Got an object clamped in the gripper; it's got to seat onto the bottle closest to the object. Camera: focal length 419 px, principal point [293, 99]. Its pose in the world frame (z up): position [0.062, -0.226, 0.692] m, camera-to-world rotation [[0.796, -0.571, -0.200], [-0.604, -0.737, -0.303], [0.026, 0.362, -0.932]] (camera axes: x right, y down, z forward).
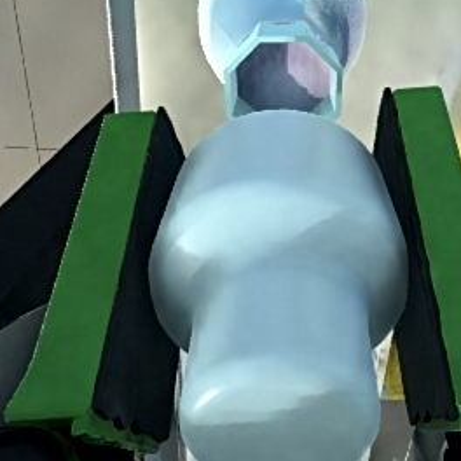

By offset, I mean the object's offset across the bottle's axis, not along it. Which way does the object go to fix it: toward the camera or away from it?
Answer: Toward the camera, 7.5 mm.
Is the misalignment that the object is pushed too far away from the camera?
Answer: Yes
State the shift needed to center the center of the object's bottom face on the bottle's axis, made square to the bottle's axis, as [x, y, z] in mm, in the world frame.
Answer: [5.1, 5.6, 0.0]
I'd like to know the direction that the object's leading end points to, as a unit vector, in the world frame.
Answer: [0.01, 0.02, -1.00]
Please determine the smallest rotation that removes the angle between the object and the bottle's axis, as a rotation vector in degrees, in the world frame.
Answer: [-1, 1, 0]
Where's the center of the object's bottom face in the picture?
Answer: [280, 199]
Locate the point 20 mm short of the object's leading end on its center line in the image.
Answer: [280, 295]
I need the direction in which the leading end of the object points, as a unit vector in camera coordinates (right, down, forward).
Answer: [-0.03, -0.38, 0.92]
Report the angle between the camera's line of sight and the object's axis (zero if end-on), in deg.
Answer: 36
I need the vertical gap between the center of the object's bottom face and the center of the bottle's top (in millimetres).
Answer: 30.9
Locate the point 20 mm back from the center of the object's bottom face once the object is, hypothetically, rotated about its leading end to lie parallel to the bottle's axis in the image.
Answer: [280, 292]
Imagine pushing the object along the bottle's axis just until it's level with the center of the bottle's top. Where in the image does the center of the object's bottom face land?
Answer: [280, 123]
